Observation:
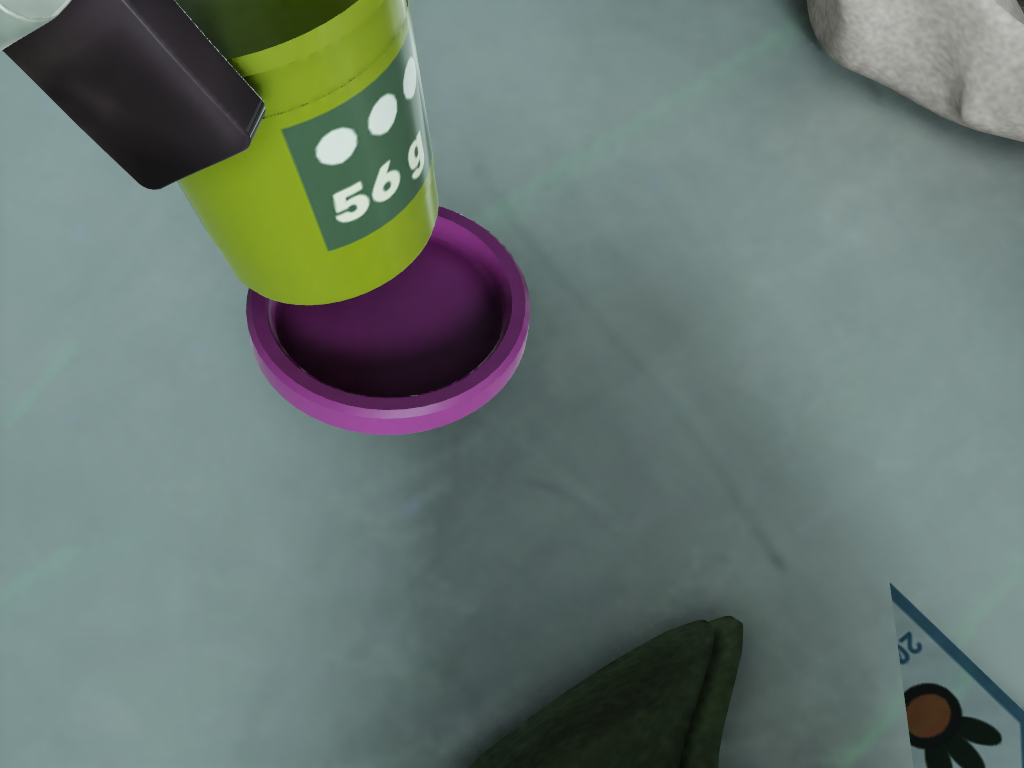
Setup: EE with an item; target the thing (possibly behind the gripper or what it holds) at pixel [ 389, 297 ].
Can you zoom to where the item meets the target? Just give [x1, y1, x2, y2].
[80, 0, 670, 590]
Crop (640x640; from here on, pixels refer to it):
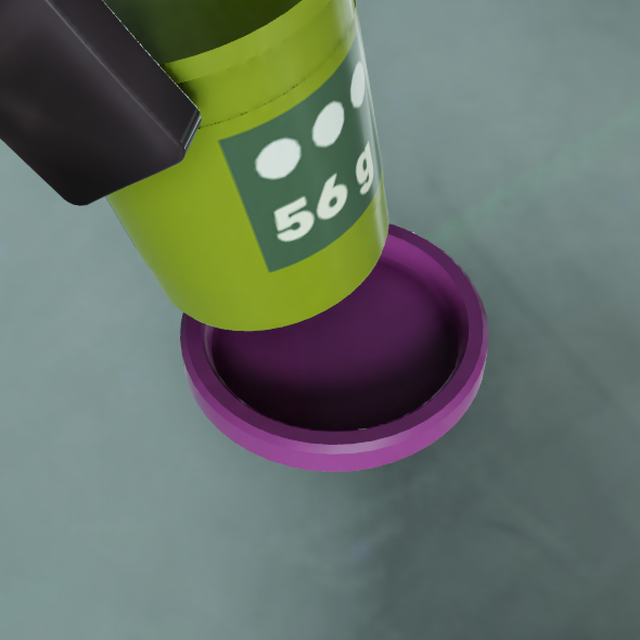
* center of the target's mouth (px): (336, 322)
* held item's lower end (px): (275, 246)
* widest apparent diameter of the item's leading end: 237 px
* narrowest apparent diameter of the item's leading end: 155 px
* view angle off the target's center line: 39.1°
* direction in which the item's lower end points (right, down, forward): [0.16, 0.62, 0.77]
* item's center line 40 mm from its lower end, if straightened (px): (259, 38)
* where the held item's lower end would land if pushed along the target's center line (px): (278, 297)

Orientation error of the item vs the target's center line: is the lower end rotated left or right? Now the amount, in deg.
right, 13.1°

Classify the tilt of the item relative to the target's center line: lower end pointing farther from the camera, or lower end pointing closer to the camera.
closer

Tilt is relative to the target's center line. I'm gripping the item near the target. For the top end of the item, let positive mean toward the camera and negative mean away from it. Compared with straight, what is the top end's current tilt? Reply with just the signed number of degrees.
-5.2

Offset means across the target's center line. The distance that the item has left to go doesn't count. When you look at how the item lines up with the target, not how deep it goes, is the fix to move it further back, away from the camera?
No

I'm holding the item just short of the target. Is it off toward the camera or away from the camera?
It's off away from the camera.
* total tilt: 14.1°
